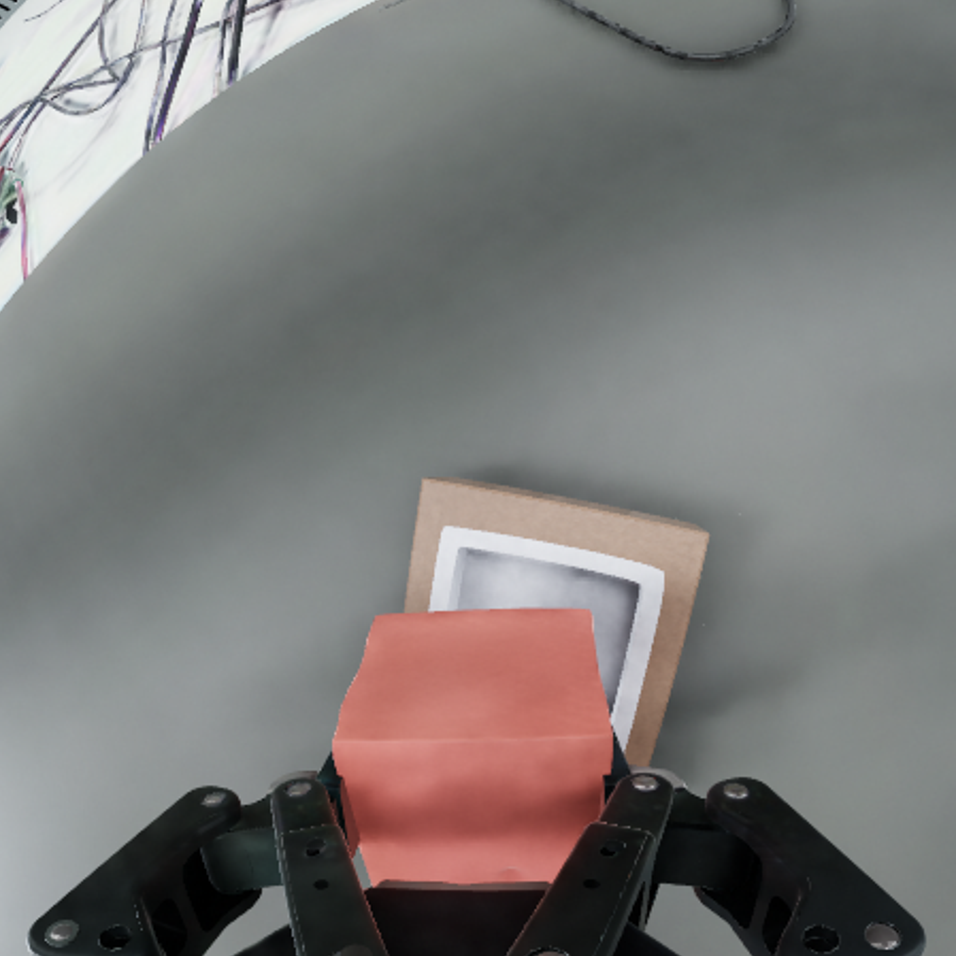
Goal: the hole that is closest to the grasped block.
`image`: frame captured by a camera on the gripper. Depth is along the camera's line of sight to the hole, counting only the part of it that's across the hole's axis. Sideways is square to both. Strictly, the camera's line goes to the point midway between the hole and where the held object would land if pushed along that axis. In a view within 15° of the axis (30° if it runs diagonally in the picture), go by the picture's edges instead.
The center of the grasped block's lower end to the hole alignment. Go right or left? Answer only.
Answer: right
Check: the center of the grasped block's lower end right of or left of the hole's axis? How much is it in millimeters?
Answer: left, 7 mm
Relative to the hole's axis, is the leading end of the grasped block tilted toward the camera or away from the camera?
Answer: toward
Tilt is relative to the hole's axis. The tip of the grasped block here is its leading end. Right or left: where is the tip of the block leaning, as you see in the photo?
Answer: left
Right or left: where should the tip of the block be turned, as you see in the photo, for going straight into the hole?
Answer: right
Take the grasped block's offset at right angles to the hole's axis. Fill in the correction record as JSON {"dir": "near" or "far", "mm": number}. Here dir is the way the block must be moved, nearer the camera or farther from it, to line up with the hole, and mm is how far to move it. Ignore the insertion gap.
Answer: {"dir": "near", "mm": 11}
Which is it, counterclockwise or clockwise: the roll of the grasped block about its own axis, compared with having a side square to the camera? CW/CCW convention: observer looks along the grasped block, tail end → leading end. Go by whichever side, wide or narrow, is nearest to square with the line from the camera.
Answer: counterclockwise
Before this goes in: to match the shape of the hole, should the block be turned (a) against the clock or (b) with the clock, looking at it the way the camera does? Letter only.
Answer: b
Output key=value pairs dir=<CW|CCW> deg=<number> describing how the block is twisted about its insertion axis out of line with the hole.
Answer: dir=CCW deg=10
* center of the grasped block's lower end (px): [488, 695]
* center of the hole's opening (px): [534, 648]
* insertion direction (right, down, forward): [0.17, -0.22, 0.96]
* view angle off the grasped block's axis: 35 degrees
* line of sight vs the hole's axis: 19 degrees
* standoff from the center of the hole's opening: 27 mm
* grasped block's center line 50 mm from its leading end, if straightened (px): [444, 772]
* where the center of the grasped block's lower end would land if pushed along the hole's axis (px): [504, 666]
